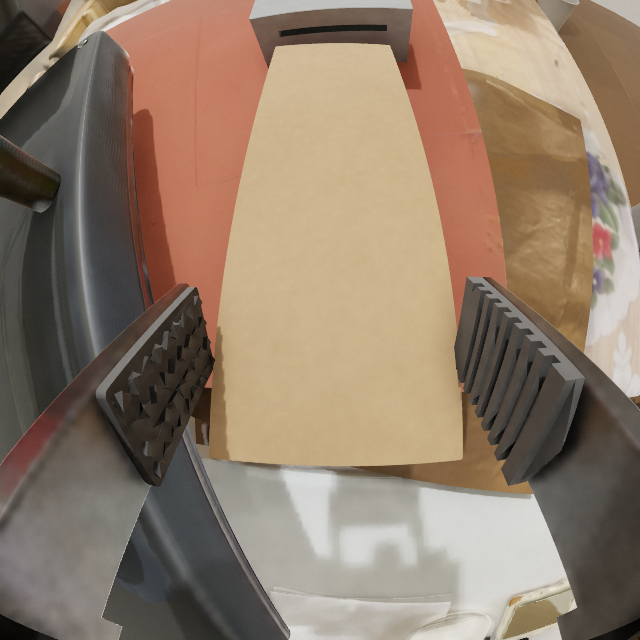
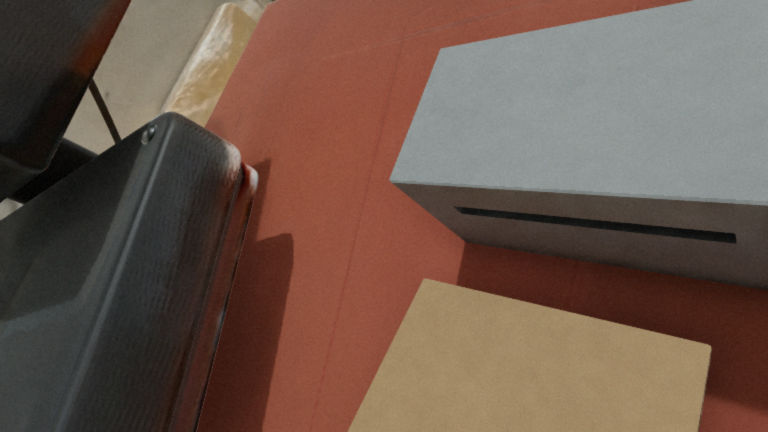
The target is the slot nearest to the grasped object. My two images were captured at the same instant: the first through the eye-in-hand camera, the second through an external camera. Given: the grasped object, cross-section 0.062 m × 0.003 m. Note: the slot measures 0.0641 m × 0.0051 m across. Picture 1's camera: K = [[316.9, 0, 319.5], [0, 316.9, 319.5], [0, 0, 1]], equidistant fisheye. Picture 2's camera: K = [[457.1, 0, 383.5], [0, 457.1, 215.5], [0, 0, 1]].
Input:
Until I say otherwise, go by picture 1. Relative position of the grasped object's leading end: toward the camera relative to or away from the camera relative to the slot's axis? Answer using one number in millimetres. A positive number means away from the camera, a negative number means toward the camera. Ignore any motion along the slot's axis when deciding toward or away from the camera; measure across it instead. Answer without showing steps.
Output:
-2.9
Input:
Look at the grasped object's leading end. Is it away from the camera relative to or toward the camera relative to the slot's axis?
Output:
Toward
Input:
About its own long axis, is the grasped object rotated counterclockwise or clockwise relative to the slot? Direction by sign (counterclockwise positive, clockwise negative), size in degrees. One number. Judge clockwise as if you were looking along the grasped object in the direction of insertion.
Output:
-4
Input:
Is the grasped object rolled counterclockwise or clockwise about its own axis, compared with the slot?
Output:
Clockwise
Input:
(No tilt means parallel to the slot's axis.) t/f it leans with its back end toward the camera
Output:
true
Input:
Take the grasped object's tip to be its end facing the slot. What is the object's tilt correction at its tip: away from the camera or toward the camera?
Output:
The tip needs 14° toward the camera.
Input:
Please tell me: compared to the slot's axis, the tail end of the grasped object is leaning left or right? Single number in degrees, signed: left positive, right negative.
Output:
-1
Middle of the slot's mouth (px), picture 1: (332, 28)
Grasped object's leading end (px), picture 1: (332, 45)
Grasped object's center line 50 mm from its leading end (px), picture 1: (334, 87)
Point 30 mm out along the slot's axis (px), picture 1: (332, 56)
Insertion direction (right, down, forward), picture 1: [0.02, -1.00, 0.05]
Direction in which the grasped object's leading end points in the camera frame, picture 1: [0.02, -0.96, 0.30]
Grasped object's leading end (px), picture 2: (541, 308)
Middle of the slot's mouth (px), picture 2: (568, 221)
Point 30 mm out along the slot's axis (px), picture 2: (535, 343)
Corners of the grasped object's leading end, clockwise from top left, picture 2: (423, 277), (712, 344), (711, 352), (428, 283)
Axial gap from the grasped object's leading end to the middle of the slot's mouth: 22.5 mm
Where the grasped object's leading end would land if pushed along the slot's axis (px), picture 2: (567, 216)
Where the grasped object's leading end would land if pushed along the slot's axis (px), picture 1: (332, 25)
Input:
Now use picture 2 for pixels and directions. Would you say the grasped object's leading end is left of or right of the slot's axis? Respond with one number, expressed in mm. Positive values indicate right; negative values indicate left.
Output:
-0.6
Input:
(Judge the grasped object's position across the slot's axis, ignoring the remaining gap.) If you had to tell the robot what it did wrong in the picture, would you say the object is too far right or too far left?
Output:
I'd say it's too far left.
